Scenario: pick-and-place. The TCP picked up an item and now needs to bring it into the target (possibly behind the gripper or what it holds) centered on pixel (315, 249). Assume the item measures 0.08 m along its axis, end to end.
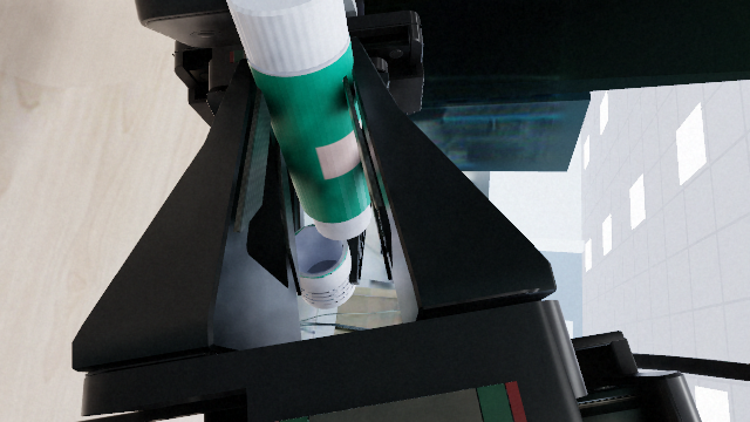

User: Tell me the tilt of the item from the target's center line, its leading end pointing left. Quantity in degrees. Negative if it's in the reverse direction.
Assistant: -1

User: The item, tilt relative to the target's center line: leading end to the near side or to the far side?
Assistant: Near side

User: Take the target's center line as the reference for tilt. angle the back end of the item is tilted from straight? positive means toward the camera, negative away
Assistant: -2°
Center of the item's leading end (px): [342, 216]
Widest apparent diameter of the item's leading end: 58 px
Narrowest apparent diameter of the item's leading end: 45 px
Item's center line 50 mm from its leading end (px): [312, 100]
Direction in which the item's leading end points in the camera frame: [0.10, 0.61, 0.79]
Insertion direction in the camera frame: [0.08, 0.58, 0.81]
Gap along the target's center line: 20 mm
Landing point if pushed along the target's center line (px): [349, 246]
